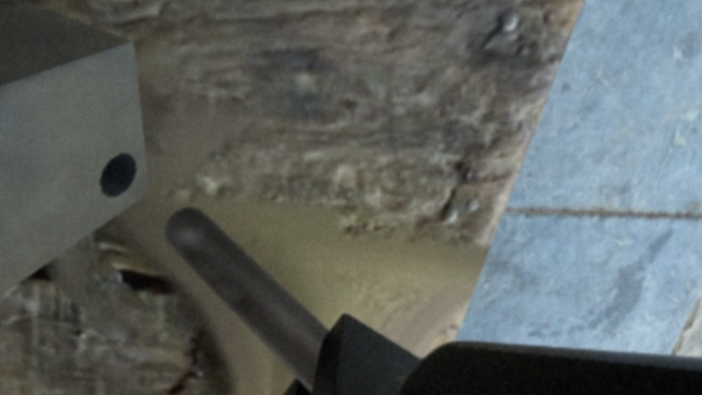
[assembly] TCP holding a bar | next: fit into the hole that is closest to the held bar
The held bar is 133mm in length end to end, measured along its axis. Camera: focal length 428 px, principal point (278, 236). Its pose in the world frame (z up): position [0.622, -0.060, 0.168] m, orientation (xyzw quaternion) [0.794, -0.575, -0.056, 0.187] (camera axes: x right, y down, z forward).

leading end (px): (176, 219)
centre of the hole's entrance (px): (119, 175)
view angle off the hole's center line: 52 degrees
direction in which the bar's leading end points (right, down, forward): [-0.70, -0.59, 0.39]
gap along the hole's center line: 0.0271 m
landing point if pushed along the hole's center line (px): (99, 179)
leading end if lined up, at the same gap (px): (193, 212)
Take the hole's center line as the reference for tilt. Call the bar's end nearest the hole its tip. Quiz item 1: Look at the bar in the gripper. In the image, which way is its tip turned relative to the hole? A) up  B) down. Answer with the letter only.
A
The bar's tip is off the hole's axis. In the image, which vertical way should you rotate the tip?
Down
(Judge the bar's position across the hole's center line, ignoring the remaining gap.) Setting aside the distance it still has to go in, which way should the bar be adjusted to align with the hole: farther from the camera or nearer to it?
Farther
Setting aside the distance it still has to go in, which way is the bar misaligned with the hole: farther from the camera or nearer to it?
Nearer
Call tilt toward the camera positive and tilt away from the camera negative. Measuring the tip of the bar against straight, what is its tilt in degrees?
-6°
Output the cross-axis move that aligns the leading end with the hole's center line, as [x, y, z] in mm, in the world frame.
[0.9, -3.9, -6.3]
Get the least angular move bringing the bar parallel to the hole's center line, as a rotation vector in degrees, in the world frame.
[11, 5, 9]
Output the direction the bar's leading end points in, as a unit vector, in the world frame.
[0.18, 0.73, -0.66]
